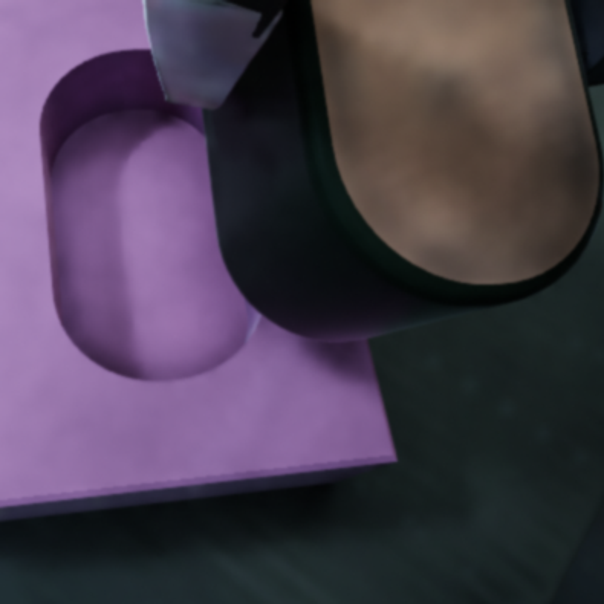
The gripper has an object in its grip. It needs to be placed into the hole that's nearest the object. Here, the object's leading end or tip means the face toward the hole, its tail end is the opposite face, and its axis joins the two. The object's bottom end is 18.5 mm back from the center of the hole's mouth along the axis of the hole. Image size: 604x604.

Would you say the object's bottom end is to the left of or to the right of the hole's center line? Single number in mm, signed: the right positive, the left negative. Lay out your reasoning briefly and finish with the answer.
Leading end at (309, 133), hole at (147, 199)
Gap along the axis ≈ 18.5 mm
Pushed straight in, it lands at (284, 190)
Its miss has a component of 132.1 px to the right
Scale that way ≈ 5.35 px/mm
Offset = 132.1 / 5.35 = 24.7 mm
So: +24.7
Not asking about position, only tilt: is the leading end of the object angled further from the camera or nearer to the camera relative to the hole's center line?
Further
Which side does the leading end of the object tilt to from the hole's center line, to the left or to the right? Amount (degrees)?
Left, 14°
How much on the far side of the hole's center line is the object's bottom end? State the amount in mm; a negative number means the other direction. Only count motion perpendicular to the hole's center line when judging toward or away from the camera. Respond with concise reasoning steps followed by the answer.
Leading end at (309, 133), hole at (147, 199)
Gap along the axis ≈ 18.5 mm
Pushed straight in, it lands at (284, 190)
Its miss has a component of 37.4 px further from the camera
Scale that way ≈ 4.68 px/mm
Offset = 37.4 / 4.68 = 8.0 mm
So: +8.0
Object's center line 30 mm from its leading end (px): (425, 24)
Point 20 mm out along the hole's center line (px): (149, 137)
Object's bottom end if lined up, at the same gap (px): (149, 143)
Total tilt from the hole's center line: 15°
